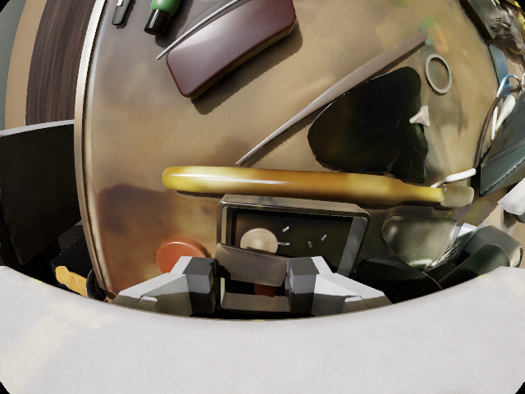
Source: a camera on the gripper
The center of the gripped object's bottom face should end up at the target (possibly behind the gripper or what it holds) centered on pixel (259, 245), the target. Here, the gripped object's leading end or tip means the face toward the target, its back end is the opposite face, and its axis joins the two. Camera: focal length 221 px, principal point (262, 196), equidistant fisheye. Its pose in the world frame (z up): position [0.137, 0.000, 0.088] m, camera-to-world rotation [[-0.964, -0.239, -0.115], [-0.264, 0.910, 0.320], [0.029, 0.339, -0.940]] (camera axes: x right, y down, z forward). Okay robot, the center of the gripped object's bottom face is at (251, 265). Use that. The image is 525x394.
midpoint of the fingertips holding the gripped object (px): (251, 271)
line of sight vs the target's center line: 32 degrees
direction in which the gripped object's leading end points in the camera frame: [-0.04, -0.28, 0.96]
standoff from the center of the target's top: 24.1 mm
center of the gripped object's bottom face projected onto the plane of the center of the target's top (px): (252, 236)
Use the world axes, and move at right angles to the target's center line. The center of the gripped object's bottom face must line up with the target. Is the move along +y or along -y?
+y
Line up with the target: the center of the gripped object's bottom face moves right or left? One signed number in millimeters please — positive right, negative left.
+3.7
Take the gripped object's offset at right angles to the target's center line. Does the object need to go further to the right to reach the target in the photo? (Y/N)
Y
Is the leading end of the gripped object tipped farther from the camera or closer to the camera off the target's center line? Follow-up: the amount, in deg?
3 degrees farther
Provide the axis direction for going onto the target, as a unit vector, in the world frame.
[0.00, 0.00, -1.00]
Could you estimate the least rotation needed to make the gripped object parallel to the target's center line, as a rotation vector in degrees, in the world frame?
[-3, 0, 0]
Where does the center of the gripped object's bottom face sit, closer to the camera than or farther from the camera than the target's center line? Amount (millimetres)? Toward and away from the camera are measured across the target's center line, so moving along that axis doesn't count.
5.7 mm closer
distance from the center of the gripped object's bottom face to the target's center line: 6.8 mm
